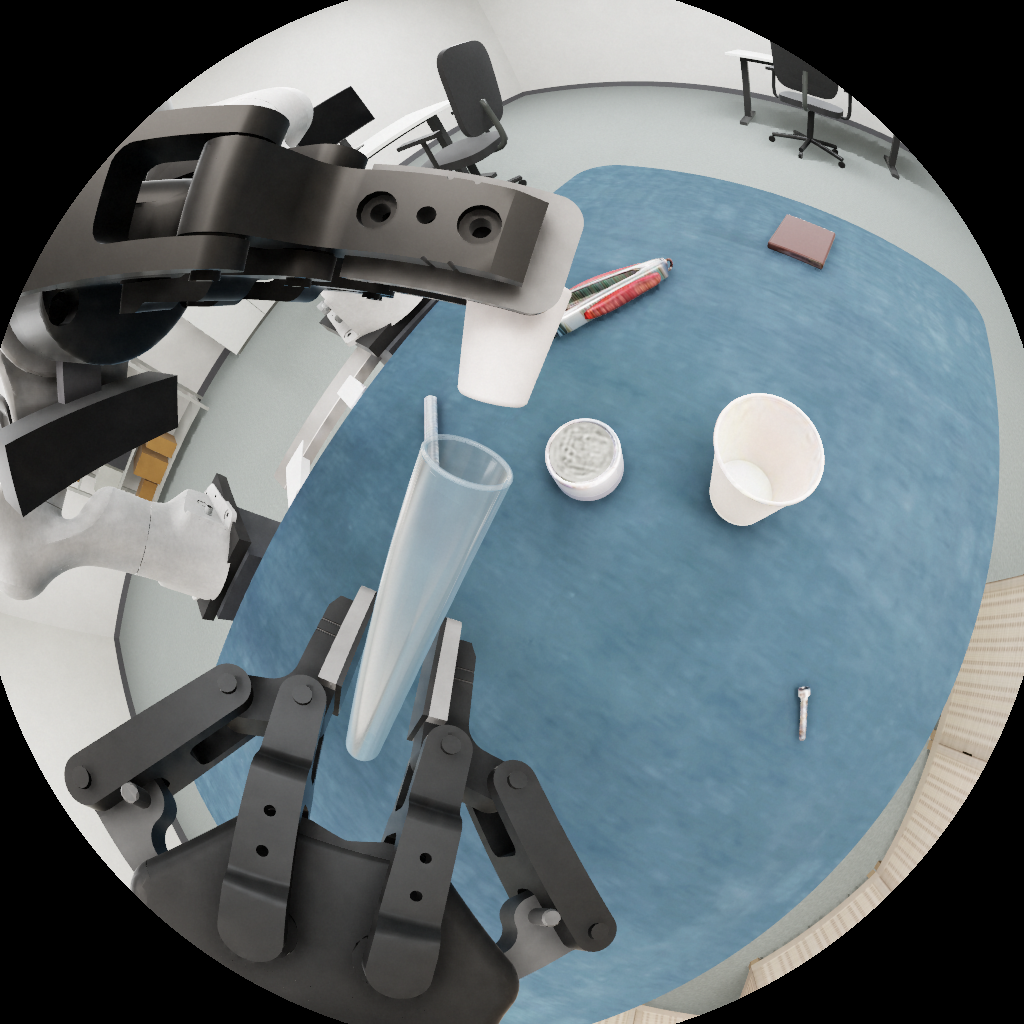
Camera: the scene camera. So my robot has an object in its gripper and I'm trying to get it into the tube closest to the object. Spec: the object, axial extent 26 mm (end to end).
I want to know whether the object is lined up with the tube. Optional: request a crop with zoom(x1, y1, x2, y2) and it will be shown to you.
zoom(370, 250, 640, 520)
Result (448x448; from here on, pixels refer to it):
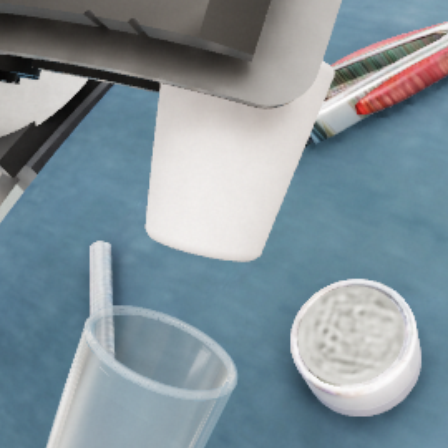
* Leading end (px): [202, 244]
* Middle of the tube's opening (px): [164, 345]
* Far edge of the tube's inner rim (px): [174, 319]
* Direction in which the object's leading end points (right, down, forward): [-0.24, 0.86, 0.45]
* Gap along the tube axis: 12.9 mm
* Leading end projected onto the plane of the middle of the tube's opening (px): [166, 328]

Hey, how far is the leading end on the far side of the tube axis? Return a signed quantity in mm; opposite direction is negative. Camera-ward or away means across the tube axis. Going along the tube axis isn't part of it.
5.2

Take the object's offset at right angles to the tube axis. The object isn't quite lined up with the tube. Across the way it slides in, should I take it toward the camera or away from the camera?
toward

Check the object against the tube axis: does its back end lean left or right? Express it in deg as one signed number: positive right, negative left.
-10

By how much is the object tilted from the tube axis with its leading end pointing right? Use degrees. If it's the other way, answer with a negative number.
10

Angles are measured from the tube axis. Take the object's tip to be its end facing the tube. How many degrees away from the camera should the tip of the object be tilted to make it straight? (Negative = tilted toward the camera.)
5°
